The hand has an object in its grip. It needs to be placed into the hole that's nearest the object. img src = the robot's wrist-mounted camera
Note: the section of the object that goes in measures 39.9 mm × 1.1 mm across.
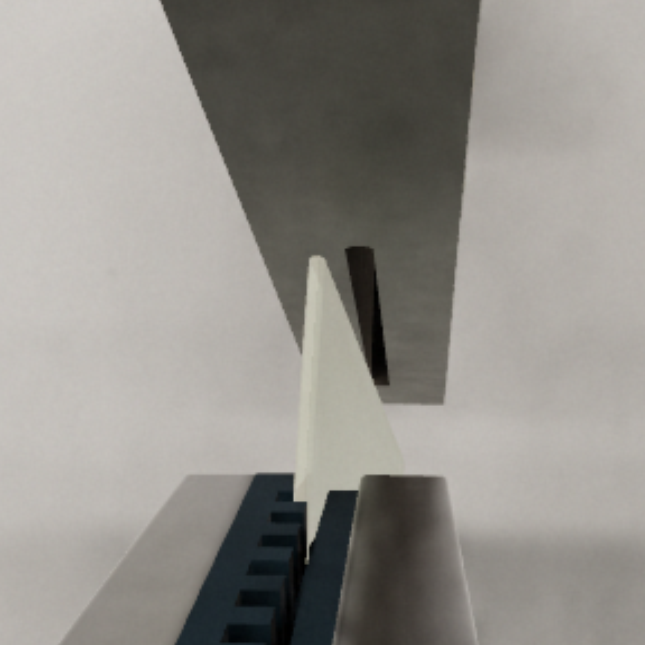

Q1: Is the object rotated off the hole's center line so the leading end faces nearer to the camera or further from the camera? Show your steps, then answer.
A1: If it were straight, the object would be seen about 75° from end-on
It's seen about 66° from end-on
Its rear end leans 75 - 66 = 9° nearer to the camera, so its leading end points further from the camera
=> further
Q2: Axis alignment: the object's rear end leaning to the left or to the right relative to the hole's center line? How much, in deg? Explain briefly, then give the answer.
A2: Leading end at (365, 371)
10 mm back along its center line: (361, 484)
If it were straight, that would be at (362, 488)
The difference has a component of 1.4 px to the left
At about 12.18 px/mm, that's 1.4 / 12.18 = 0.1 mm
Its rear end leans asin(0.1 / 10) = 1° that way, so its leading end points to the right
=> 1 degree left
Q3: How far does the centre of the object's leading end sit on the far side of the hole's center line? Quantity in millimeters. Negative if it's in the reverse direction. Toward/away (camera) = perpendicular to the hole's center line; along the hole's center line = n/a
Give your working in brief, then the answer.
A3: Leading end at (365, 371), hole at (371, 330)
Gap along the axis ≈ 5.1 mm
Pushed straight in, it lands at (367, 314)
Its miss has a component of 15.2 px nearer to the camera
Scale that way ≈ 3.41 px/mm
Offset = 15.2 / 3.41 = 4.5 mm
=> -4.5
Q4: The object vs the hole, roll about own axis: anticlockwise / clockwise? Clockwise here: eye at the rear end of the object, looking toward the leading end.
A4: anticlockwise
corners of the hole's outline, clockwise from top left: (344, 246), (372, 246), (389, 385), (370, 385)
